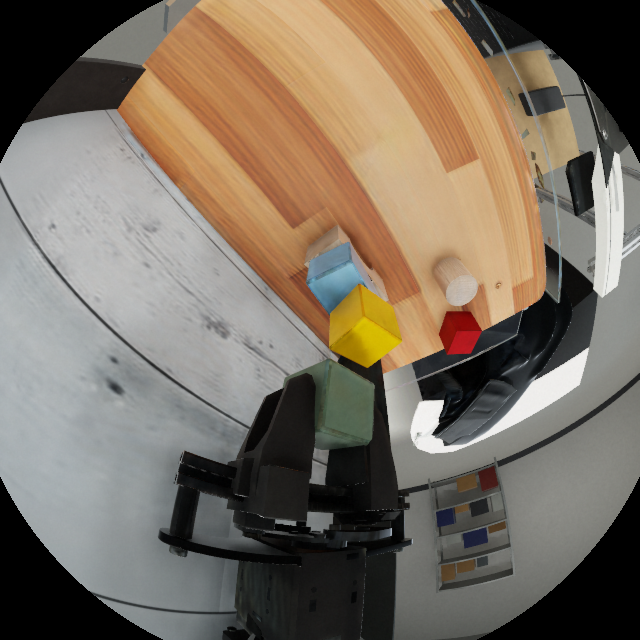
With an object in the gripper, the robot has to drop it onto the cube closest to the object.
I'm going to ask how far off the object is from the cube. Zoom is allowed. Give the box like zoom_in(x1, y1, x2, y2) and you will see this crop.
zoom_in(210, 230, 460, 480)
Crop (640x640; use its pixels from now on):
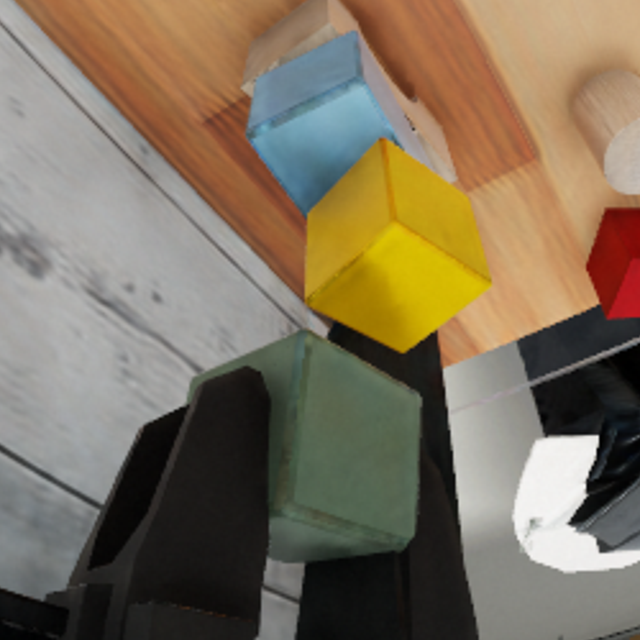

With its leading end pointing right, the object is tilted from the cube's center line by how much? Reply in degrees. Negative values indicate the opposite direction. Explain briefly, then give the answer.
Leading end at (304, 384)
20 mm back along its center line: (291, 493)
If it were straight, that would be at (301, 486)
The difference has a component of 12.1 px left
At about 6.31 px/mm, that's 12.1 / 6.31 = 1.9 mm
Its tail end leans asin(1.9 / 20) = 5° that way, so its leading end points right
Answer: 5

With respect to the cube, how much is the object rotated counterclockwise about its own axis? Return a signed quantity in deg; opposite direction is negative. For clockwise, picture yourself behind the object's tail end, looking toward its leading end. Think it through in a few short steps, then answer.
Across its leading end, its midline runs from (241, 350) to (359, 412)
Matched to the cube, that would run from (233, 354) to (367, 409)
So it's rolled about 9° clockwise
Answer: -9

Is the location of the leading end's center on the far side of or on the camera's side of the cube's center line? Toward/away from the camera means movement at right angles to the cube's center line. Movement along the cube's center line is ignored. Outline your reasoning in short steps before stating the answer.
Leading end at (304, 384), cube at (399, 296)
Gap along the axis ≈ 22.3 mm
Pushed straight on, it lands at (307, 292)
Its miss has a component of 8.9 px towards the camera
Scale that way ≈ 3.47 px/mm
Offset = 8.9 / 3.47 = 2.6 mm
Answer: camera's side

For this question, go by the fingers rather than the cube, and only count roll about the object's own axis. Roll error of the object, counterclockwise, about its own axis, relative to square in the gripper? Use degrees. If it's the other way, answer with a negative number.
-6

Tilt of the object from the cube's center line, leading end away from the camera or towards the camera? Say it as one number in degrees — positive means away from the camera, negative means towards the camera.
-9

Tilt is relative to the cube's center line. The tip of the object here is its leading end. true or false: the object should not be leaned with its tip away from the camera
false

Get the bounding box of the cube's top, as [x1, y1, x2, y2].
[301, 220, 496, 357]

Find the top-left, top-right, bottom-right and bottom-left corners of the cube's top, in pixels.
(301, 306), (393, 220), (496, 285), (403, 357)

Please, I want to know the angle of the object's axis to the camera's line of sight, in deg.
64

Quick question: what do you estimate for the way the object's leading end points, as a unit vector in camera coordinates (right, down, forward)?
[0.12, -0.76, 0.64]
